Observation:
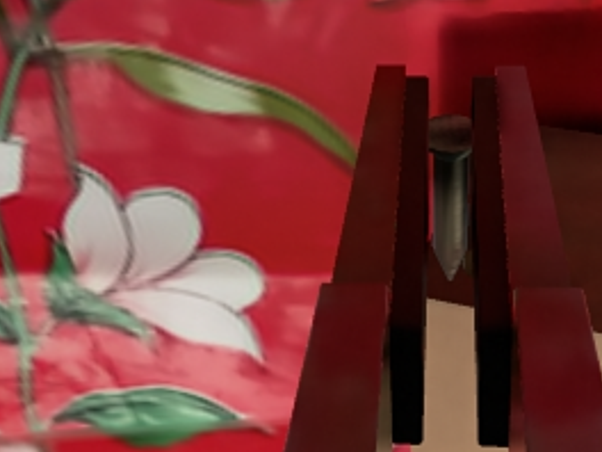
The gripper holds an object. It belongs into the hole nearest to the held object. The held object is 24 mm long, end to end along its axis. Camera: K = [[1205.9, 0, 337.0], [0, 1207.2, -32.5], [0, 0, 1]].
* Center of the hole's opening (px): (490, 264)
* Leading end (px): (450, 279)
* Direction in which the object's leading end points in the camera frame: [0.04, 0.88, 0.47]
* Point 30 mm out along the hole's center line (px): (493, 88)

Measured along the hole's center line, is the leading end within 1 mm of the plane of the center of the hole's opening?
No
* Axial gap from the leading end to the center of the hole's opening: 2.9 mm
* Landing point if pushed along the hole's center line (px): (450, 295)

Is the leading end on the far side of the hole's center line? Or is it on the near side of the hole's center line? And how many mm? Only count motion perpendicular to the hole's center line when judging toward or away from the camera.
Near side, 6.3 mm

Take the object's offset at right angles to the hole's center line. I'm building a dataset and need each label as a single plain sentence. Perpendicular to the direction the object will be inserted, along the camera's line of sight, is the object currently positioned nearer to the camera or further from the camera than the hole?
It is positioned nearer to the camera.

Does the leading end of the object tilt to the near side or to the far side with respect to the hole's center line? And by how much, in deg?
Near side, 1°

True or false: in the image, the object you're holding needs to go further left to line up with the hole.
False
